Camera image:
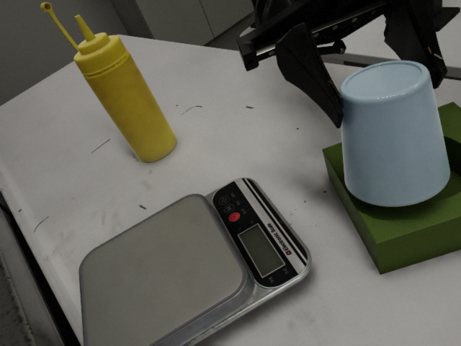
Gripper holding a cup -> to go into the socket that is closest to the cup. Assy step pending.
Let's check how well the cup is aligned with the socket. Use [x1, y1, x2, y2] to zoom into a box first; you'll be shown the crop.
[211, 20, 461, 270]
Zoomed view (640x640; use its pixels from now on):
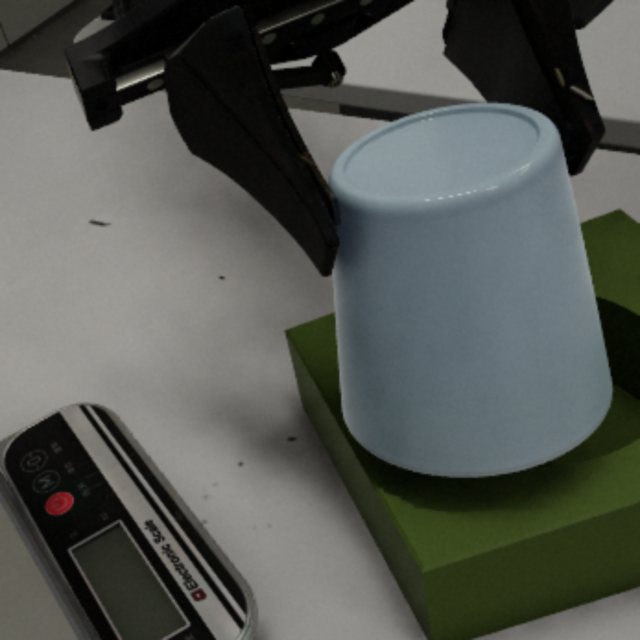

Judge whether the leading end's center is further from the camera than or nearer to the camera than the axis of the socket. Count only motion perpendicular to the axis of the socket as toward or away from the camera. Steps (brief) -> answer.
Leading end at [469, 392], socket at [527, 370]
Gap along the axis ≈ 12.7 mm
Pushed straight in, it lands at [471, 420]
Its miss has a component of 48.6 px nearer to the camera
Scale that way ≈ 2.25 px/mm
Offset = 48.6 / 2.25 = 21.6 mm
Final answer: nearer

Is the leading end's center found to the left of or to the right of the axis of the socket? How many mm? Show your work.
Leading end at [469, 392], socket at [527, 370]
Gap along the axis ≈ 12.7 mm
Pushed straight in, it lands at [471, 420]
Its miss has a component of 58.1 px to the left
Scale that way ≈ 3.5 px/mm
Offset = 58.1 / 3.5 = 16.6 mm
Final answer: 16.6 mm left

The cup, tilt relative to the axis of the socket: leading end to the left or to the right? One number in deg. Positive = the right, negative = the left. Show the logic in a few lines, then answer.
Leading end at [469, 392]
50 mm back along its center line: [450, 252]
If it were straight, that would be at [459, 263]
The difference has a component of 9.1 px to the left
At about 3.99 px/mm, that's 9.1 / 3.99 = 2.3 mm
Its rear end leans asin(2.3 / 50) = 3° that way, so its leading end points to the right
Final answer: 3

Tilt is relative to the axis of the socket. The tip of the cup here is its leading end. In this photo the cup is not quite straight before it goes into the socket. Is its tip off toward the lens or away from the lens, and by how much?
Toward the lens, 6°
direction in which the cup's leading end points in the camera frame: [0.34, 0.77, 0.53]
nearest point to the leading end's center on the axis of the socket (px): [526, 341]
